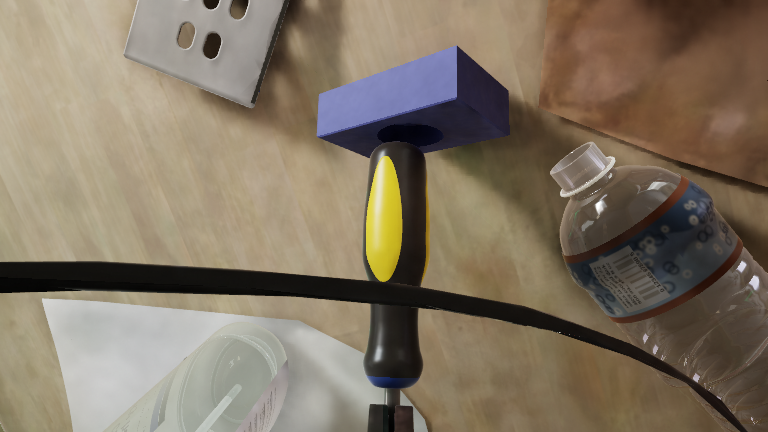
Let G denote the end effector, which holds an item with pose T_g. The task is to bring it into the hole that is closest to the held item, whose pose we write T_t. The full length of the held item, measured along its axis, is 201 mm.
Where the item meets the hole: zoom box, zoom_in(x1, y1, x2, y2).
zoom_in(300, 100, 520, 320)
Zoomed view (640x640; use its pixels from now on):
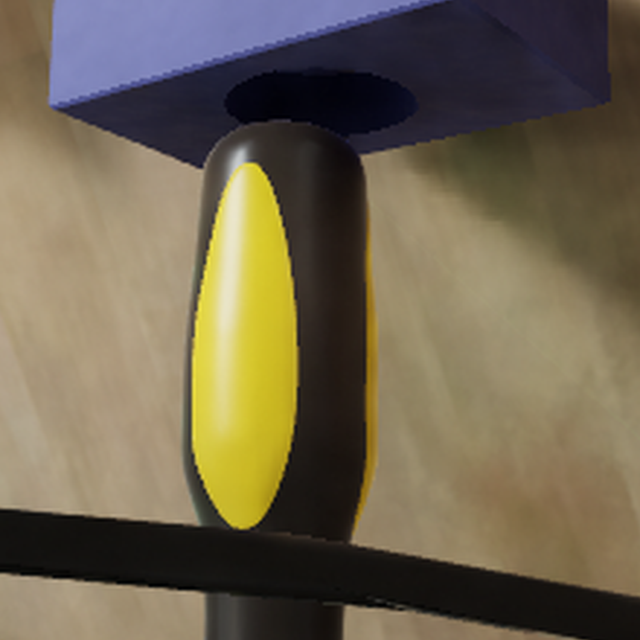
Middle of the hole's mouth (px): [319, 104]
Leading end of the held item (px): [284, 135]
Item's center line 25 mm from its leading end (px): [280, 296]
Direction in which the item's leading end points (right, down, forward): [0.03, -0.97, 0.26]
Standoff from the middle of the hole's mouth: 5 mm
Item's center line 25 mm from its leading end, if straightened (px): [281, 299]
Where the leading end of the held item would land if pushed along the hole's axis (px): [285, 104]
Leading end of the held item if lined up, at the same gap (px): [319, 135]

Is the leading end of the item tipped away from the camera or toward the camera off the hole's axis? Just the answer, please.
Away

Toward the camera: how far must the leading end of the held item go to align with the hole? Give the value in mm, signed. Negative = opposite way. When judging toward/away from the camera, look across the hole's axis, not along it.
0

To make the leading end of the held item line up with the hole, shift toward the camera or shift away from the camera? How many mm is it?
0 mm

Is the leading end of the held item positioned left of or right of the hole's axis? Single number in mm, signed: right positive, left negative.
-5

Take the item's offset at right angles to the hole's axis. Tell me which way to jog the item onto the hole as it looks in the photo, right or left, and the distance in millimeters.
Right, 5 millimeters
